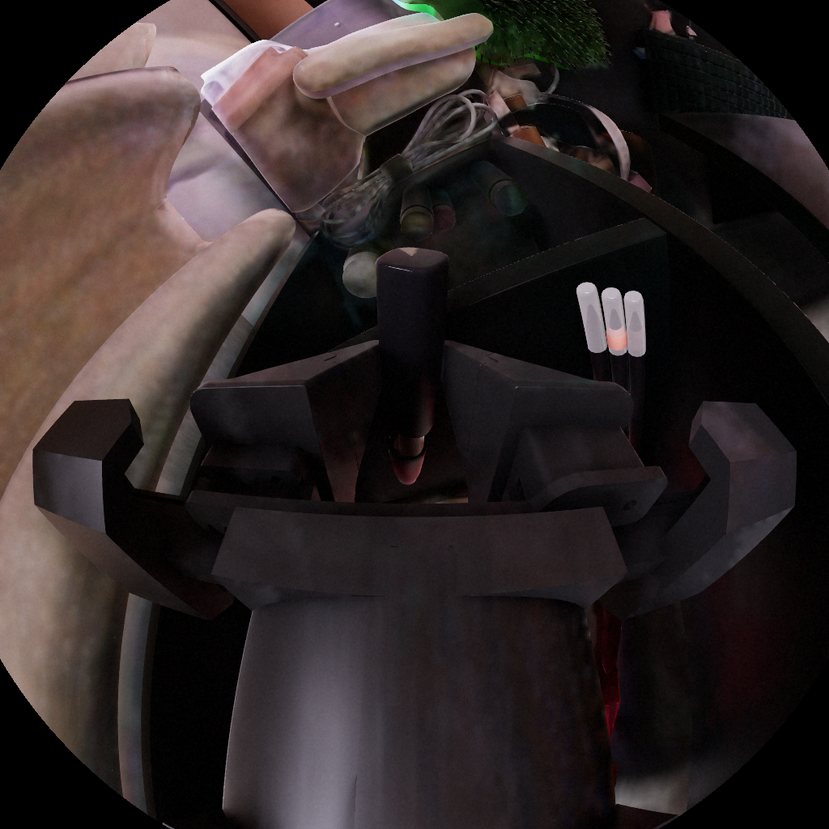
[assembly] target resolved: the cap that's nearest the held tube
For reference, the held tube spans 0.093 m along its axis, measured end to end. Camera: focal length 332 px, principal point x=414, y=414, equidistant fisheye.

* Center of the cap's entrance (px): x=407, y=443
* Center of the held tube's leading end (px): x=411, y=447
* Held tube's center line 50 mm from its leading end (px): x=411, y=365
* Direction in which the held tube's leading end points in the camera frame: [-0.01, 0.68, 0.73]
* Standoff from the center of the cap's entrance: 1.3 mm
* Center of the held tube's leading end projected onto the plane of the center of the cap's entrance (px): x=411, y=449
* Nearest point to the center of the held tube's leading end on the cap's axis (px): x=407, y=442
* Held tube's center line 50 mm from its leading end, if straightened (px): x=413, y=372

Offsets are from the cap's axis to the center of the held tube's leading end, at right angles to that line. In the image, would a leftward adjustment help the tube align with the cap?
Yes

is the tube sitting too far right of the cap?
yes

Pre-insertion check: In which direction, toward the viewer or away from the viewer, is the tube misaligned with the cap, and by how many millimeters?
Toward the viewer, 3.1 mm

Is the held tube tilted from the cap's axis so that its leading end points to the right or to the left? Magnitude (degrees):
Right, 1°

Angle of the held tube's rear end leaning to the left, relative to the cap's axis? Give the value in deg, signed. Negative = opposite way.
1

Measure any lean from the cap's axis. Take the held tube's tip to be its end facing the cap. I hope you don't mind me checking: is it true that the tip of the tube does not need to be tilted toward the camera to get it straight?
Yes
